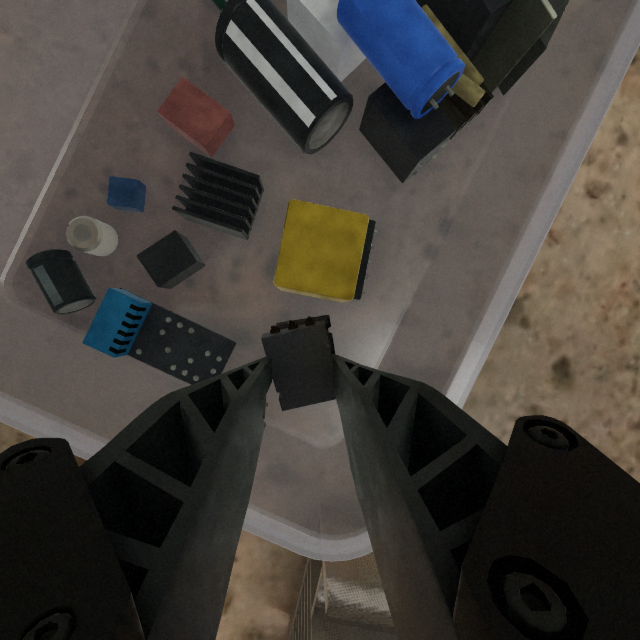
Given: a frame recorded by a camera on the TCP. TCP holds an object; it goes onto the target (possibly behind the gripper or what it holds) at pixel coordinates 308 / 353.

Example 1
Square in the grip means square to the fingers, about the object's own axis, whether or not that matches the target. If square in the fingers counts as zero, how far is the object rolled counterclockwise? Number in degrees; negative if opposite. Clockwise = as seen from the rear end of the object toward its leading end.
12
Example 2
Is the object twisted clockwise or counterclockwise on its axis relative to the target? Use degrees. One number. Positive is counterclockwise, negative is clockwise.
4
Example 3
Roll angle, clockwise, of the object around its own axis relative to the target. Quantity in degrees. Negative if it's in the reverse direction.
-4
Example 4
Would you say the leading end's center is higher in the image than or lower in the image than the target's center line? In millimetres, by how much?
Lower, 1.5 mm
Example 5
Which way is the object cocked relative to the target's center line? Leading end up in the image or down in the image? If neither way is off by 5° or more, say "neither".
Up
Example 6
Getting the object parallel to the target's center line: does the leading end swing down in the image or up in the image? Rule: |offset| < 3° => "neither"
Down
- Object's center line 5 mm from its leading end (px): (302,369)
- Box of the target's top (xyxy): [275, 314, 340, 392]
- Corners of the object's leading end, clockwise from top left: (262,333), (323,319), (339,390), (282,403)
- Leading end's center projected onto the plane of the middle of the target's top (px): (303,357)
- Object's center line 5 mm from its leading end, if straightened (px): (302,365)
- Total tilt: 15°
